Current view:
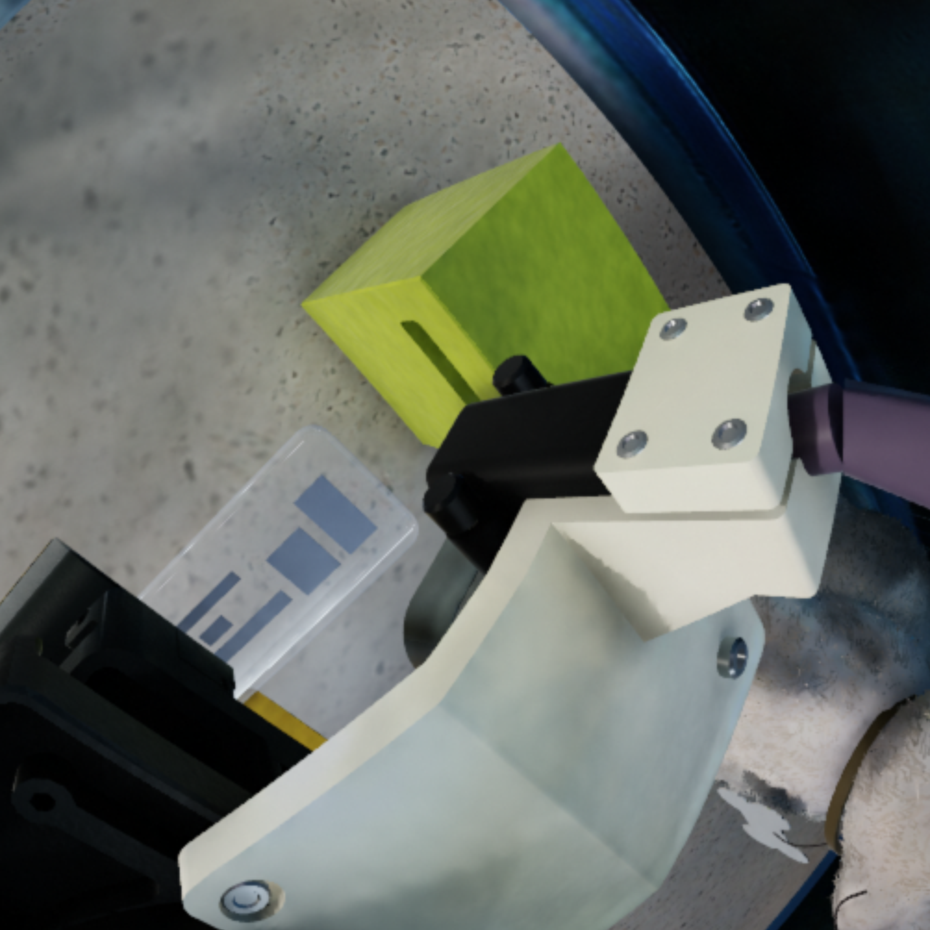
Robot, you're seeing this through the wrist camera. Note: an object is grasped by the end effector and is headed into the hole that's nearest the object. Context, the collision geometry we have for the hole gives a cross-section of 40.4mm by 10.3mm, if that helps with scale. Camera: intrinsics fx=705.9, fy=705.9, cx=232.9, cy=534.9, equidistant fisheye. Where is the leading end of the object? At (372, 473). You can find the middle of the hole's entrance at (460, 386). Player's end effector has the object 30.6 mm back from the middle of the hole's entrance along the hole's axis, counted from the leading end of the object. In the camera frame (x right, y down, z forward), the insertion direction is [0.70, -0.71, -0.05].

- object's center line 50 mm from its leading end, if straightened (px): (212, 634)
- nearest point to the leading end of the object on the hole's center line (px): (371, 477)
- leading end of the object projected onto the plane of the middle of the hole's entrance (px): (464, 378)
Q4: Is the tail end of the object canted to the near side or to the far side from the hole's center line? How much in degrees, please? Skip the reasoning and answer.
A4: far side, 10°
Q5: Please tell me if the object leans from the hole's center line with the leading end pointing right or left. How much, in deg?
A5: 0°
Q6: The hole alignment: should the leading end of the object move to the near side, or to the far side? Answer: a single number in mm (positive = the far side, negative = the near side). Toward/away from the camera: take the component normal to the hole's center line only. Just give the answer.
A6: 6
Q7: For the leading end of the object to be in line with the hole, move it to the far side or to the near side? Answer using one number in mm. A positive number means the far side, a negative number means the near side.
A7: 6
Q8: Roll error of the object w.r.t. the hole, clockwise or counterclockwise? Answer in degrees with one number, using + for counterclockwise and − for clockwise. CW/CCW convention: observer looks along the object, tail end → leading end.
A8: -1
